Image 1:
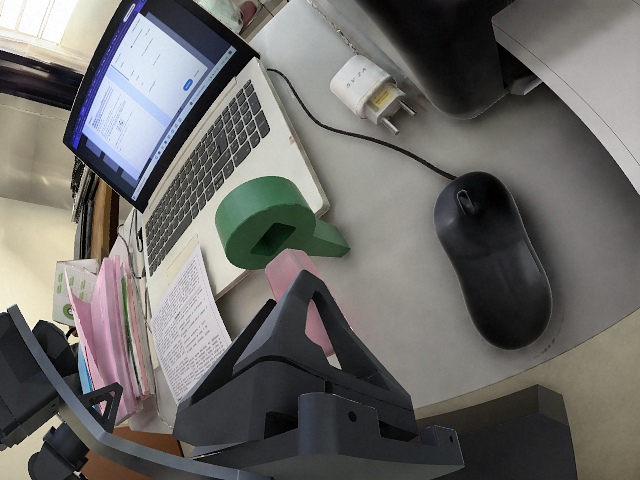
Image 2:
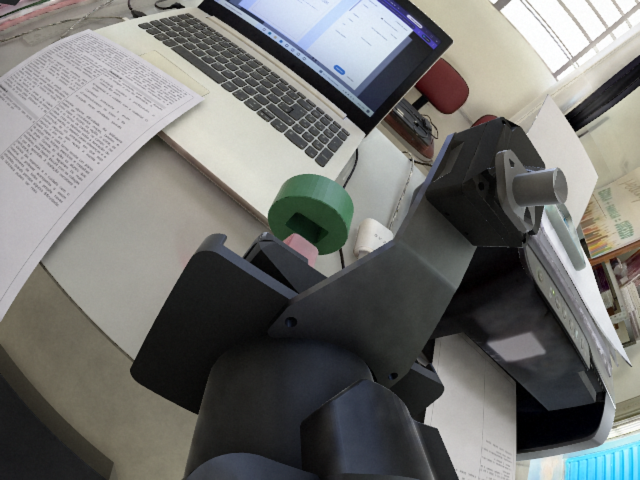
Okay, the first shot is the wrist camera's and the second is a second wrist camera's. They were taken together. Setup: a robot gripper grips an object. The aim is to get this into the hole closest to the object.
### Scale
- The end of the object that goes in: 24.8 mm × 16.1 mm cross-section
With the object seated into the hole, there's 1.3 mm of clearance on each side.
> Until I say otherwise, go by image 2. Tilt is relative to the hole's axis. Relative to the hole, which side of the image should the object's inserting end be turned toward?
Left
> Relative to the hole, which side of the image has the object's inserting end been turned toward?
Right
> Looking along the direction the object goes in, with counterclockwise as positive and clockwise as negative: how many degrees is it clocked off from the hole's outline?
-3.4°
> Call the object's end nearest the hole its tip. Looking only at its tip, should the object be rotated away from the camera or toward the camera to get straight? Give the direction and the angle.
Away from the camera, 3.0°
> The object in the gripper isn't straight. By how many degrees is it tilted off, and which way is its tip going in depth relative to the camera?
3.0°, tip toward the camera
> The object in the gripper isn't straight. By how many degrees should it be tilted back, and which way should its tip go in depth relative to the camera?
3.0°, tip away from the camera
